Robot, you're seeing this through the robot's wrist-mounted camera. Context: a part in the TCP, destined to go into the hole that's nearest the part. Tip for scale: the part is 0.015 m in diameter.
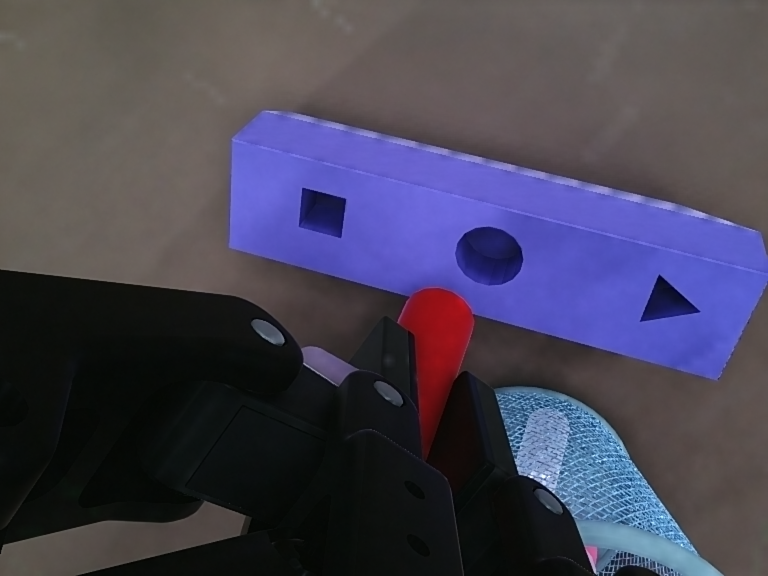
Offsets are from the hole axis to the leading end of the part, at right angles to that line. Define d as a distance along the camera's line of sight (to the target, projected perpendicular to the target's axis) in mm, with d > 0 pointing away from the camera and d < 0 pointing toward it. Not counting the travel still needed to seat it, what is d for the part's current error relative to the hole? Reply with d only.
-1.5
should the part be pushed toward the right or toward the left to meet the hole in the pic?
toward the right
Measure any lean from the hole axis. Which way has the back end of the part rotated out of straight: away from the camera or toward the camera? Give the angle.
Away from the camera, 9°
